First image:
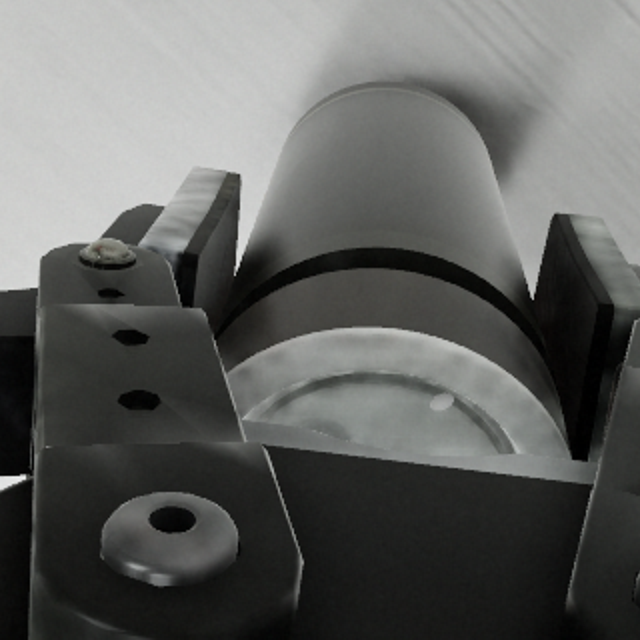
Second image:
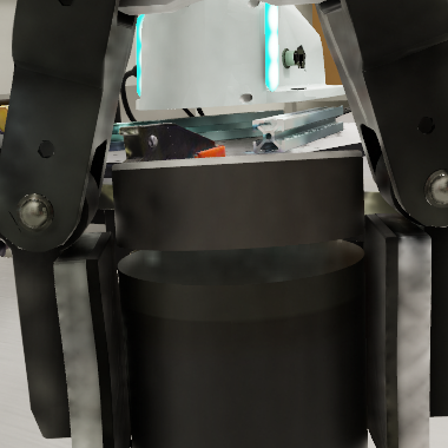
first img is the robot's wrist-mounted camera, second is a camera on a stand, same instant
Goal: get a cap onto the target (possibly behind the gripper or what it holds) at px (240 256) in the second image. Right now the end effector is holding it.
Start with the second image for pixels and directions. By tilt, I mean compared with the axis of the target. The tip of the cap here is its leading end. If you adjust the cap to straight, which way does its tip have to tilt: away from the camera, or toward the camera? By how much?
Away from the camera, 6 degrees

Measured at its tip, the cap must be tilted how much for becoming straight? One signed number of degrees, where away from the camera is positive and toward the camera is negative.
+6°

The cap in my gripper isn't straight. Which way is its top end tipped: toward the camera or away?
Away from the camera.
